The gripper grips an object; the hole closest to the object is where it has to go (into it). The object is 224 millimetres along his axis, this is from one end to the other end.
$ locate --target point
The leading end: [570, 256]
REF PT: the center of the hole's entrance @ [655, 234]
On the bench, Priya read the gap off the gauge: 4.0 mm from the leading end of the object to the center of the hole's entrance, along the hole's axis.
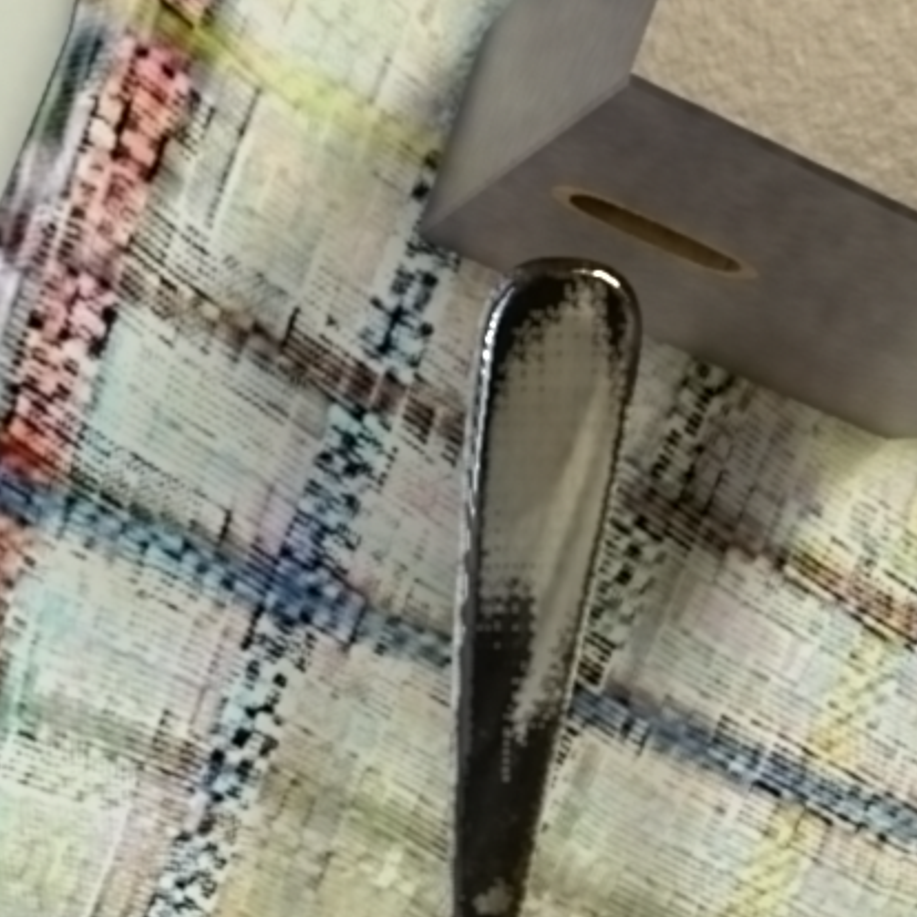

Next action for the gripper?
Tilt the object's rear end 14° left and 10° to the near side, pivoting on its leading end. Move the object 7.6 mm right and 2.2 mm to the near side. Then push it straight in.

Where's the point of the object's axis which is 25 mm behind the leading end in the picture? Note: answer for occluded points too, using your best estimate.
[539, 493]

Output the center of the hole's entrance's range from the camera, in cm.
15.0 cm

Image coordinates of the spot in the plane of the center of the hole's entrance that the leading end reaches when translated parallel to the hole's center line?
[585, 218]

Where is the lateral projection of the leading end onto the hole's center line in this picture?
[640, 273]
